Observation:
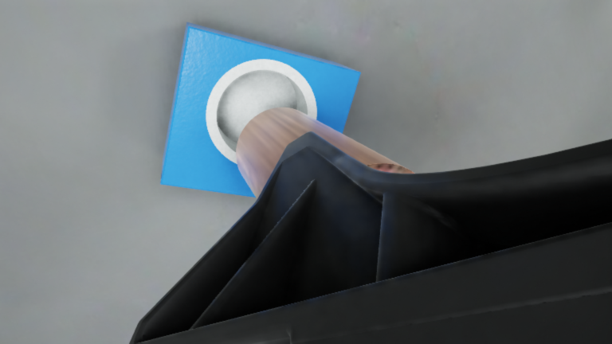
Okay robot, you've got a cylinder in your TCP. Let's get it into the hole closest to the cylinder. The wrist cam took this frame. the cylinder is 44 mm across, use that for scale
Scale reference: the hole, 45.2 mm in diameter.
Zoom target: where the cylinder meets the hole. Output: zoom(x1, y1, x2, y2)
zoom(150, 20, 390, 260)
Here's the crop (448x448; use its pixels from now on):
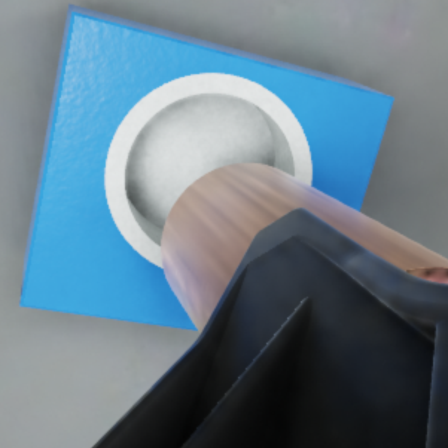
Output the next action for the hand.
Tilt the cylinder's back end 3.7 degrees left and 3.4 degrees down in the image, pivoting on its leading end. Shift the cylinder 6 mm left and 16 mm up in the image. Then push it straight in.
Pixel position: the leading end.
[243, 245]
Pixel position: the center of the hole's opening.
[212, 180]
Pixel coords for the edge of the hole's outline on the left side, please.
[124, 186]
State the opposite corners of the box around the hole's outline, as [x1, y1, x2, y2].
[124, 92, 294, 260]
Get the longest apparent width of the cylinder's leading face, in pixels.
167 px
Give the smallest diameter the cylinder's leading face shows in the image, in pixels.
154 px
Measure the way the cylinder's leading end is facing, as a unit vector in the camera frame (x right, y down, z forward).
[-0.33, -0.30, 0.89]
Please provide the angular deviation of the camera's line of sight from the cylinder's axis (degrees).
22.1 degrees
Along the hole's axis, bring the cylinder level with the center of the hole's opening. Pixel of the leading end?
[237, 236]
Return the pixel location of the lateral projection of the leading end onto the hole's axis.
[217, 188]
